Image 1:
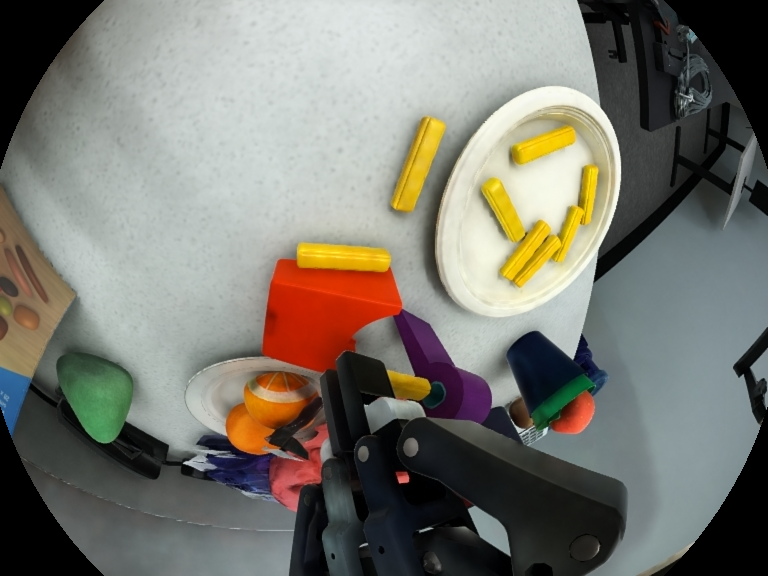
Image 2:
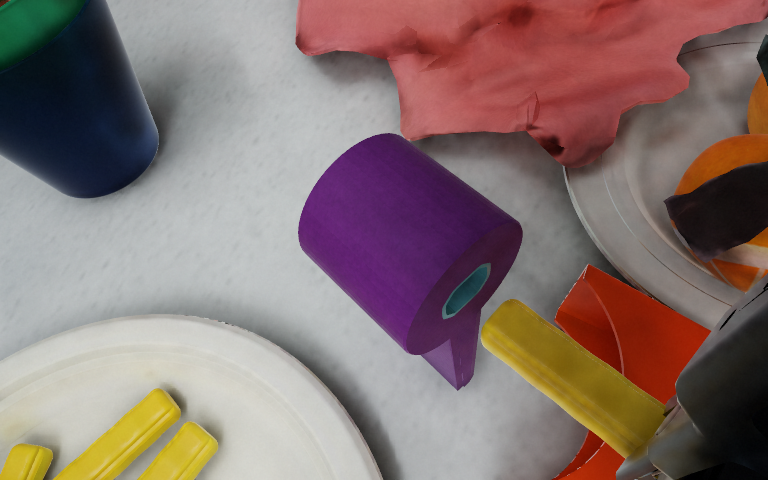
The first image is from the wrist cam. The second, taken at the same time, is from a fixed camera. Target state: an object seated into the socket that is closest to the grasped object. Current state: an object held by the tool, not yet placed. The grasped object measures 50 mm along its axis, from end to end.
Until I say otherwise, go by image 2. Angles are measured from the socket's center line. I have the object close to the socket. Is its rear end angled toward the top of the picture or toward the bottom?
Top
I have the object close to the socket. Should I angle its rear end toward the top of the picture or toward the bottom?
Bottom
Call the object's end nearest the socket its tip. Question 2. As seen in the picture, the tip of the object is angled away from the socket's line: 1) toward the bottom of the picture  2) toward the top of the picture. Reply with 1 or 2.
1
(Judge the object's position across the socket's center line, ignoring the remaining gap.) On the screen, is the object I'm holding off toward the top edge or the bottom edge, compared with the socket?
bottom
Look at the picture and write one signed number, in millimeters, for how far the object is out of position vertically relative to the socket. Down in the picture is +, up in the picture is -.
+0.6 mm
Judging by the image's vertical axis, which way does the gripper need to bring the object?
Up
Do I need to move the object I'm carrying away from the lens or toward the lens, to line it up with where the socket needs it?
I need to move it toward the lens.
